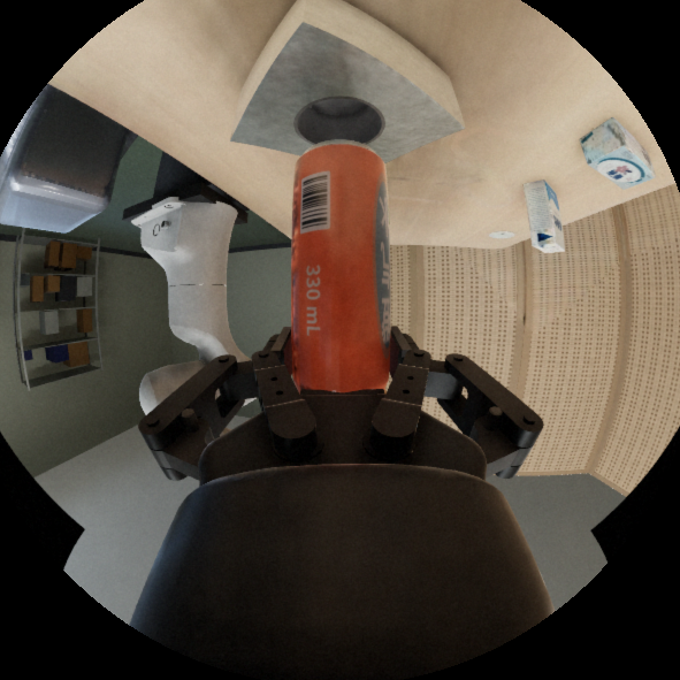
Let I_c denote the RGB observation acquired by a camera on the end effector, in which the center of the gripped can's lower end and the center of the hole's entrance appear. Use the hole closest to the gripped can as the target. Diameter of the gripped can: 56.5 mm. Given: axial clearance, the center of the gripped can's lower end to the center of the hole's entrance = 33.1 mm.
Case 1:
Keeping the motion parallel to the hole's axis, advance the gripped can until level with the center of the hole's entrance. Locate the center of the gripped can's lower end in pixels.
(338, 122)
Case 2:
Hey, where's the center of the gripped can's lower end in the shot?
(339, 160)
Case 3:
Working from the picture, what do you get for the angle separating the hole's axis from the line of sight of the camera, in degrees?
51°
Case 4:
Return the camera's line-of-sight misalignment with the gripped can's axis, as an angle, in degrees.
58°
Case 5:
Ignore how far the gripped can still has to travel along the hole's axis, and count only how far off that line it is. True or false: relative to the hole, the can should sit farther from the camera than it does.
True
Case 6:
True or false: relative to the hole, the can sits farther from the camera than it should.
False
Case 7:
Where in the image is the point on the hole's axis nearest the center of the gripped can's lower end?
(340, 163)
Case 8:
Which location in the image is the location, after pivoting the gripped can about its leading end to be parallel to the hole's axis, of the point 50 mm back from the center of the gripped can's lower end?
(340, 232)
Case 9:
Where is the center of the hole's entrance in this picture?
(339, 125)
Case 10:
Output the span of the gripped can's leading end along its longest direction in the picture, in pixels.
77 px
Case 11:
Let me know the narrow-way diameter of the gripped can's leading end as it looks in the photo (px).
39 px
